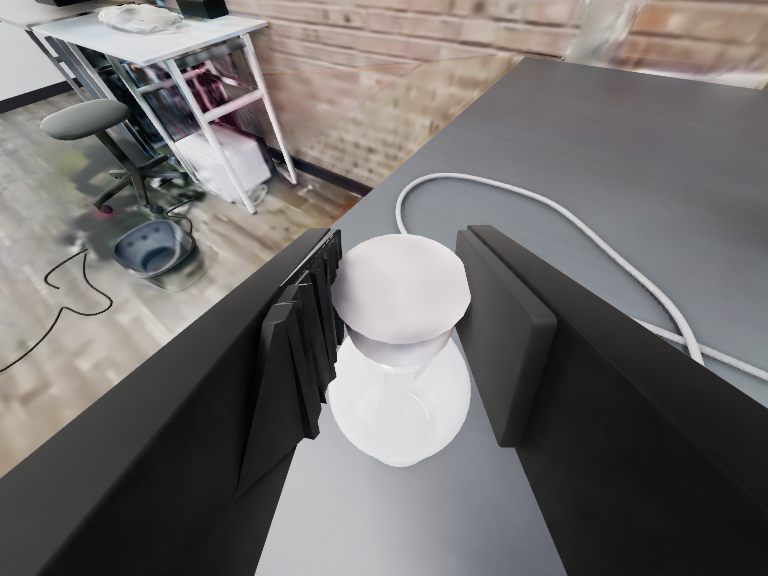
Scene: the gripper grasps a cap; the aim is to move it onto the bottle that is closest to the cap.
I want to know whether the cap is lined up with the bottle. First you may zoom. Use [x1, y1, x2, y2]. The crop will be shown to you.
[280, 240, 450, 410]
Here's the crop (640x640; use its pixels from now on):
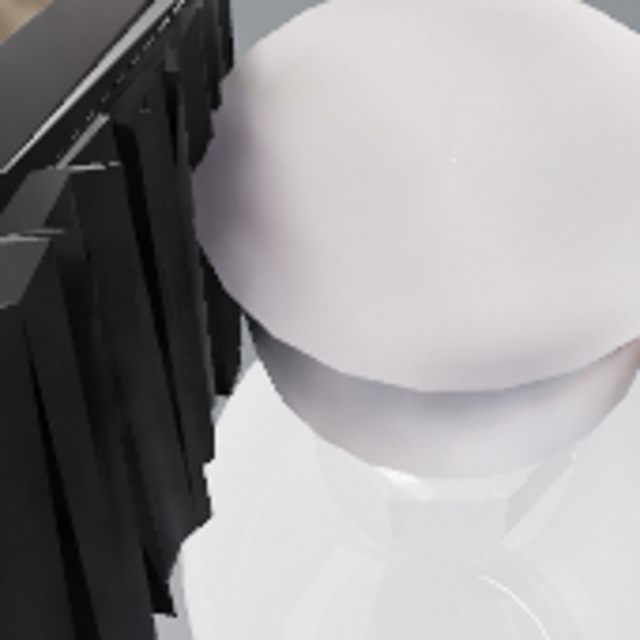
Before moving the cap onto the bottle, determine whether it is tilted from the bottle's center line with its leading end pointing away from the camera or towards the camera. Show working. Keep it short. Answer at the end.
If it were straight, the cap would be seen about 29° from end-on
It's seen about 32° from end-on
Its tail end leans 32 - 29 = 3° away from the camera, so its leading end points towards the camera
Answer: Towards
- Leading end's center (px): (448, 285)
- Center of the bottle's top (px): (444, 363)
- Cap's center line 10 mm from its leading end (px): (450, 210)
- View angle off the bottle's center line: 24°
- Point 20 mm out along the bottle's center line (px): (442, 252)
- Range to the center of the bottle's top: 9.4 cm
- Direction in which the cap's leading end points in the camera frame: [0.03, 0.62, 0.79]
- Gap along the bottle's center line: 15.5 mm
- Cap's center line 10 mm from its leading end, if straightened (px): (448, 217)
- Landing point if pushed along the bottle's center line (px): (449, 367)
